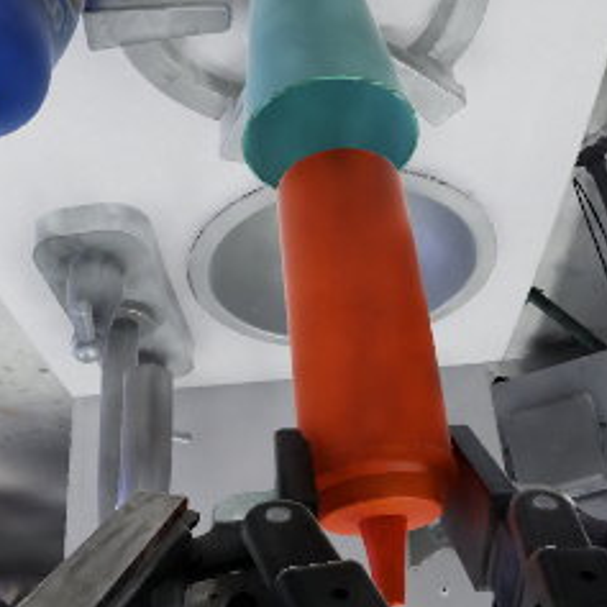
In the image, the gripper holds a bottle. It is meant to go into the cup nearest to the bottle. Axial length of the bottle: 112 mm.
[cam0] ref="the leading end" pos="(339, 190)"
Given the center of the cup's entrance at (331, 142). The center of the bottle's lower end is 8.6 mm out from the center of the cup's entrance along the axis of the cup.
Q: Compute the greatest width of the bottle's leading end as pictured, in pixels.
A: 126
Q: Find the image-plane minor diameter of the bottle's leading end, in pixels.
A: 85
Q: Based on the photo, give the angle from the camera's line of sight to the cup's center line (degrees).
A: 47
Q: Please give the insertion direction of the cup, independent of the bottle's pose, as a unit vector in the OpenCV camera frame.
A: [-0.02, -0.89, 0.46]
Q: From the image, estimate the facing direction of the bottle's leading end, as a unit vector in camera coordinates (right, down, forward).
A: [-0.02, -0.87, 0.49]
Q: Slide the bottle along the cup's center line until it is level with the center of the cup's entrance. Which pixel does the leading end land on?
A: (335, 167)
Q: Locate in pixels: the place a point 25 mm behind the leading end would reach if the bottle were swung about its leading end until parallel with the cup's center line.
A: (349, 265)
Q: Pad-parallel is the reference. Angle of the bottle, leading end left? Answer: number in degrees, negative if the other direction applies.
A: +1
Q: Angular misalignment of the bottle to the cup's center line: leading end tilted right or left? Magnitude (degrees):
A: 0°
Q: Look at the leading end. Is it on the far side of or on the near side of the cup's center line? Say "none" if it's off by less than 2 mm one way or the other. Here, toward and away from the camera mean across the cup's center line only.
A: far side
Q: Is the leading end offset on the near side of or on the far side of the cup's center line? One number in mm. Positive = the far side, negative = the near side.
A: +10.5
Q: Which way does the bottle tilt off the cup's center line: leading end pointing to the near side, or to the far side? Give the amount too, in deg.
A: 2° to the far side
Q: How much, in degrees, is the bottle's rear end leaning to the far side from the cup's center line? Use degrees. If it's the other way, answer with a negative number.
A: -2
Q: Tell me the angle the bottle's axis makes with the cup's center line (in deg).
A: 2
